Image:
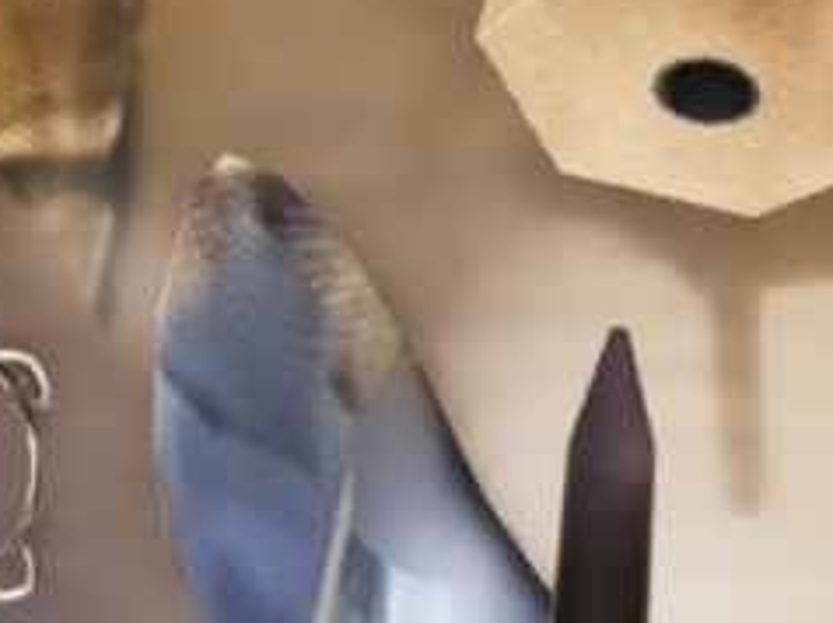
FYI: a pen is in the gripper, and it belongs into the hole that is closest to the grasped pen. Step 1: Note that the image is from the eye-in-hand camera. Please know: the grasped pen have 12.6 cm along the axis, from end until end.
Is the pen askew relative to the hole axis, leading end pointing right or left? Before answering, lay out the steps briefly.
Leading end at [619, 329]
20 mm back along its center line: [606, 519]
If it were straight, that would be at [591, 515]
The difference has a component of 15.2 px right
At about 10.31 px/mm, that's 15.2 / 10.31 = 1.5 mm
Its back end leans asin(1.5 / 20) = 4° that way, so its leading end points left
=> Left
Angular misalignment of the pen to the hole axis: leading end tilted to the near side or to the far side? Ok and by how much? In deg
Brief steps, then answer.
If it were straight, the pen would be seen about 64° from end-on
It's seen about 67° from end-on
Its back end leans 67 - 64 = 3° to the far side, so its leading end points to the near side
=> 3 degrees to the near side
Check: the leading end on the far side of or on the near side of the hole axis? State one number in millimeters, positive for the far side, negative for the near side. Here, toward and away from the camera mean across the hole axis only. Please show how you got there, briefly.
Leading end at [619, 329], hole at [706, 92]
Gap along the axis ≈ 32.5 mm
Pushed straight in, it lands at [655, 87]
Its miss has a component of 1.4 px to the far side
Scale that way ≈ 5.28 px/mm
Offset = 1.4 / 5.28 = 0.3 mm
=> +0.3
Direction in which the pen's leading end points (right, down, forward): [0.06, -0.95, 0.30]
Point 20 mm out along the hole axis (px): [689, 234]
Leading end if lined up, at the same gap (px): [677, 336]
